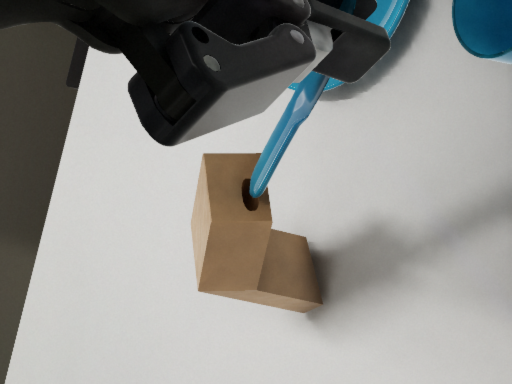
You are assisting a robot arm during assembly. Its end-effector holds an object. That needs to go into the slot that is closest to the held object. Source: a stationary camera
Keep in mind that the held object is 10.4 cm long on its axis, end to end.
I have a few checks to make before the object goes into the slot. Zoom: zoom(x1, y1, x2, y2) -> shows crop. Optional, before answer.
zoom(200, 110, 340, 250)
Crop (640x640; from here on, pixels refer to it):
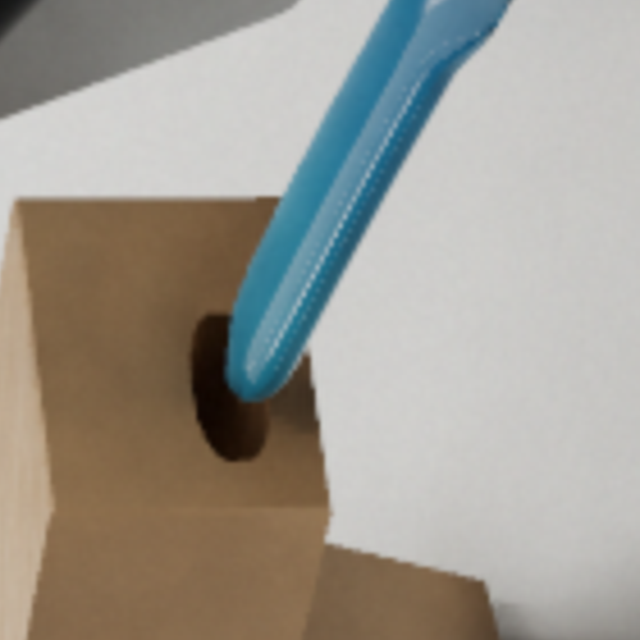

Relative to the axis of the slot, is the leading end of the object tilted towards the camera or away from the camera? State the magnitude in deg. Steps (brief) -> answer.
If it were straight, the object would be seen about 38° from end-on
It's seen about 43° from end-on
Its back end leans 43 - 38 = 5° away from the camera, so its leading end points towards the camera
So: 5° towards

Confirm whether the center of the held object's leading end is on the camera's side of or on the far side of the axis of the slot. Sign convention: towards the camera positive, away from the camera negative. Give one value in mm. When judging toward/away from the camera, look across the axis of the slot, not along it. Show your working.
Leading end at (238,379), slot at (229,386)
Gap along the axis ≈ 0.8 mm
Pushed straight in, it lands at (237,384)
Its miss has a component of 3.6 px away from the camera
Scale that way ≈ 10.23 px/mm
Offset = 3.6 / 10.23 = 0.4 mm
So: -0.4

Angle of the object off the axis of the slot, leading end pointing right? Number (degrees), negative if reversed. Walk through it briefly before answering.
Leading end at (238,379)
30 mm back along its center line: (366,138)
If it were straight, that would be at (290,138)
The difference has a component of 74.7 px right
At about 13.41 px/mm, that's 74.7 / 13.41 = 5.6 mm
Its back end leans asin(5.6 / 30) = 11° that way, so its leading end points left
So: -11

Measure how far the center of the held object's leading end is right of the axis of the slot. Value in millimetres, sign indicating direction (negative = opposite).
0.6
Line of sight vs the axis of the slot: 38°
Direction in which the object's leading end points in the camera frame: [-0.32, 0.60, 0.73]
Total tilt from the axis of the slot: 11°
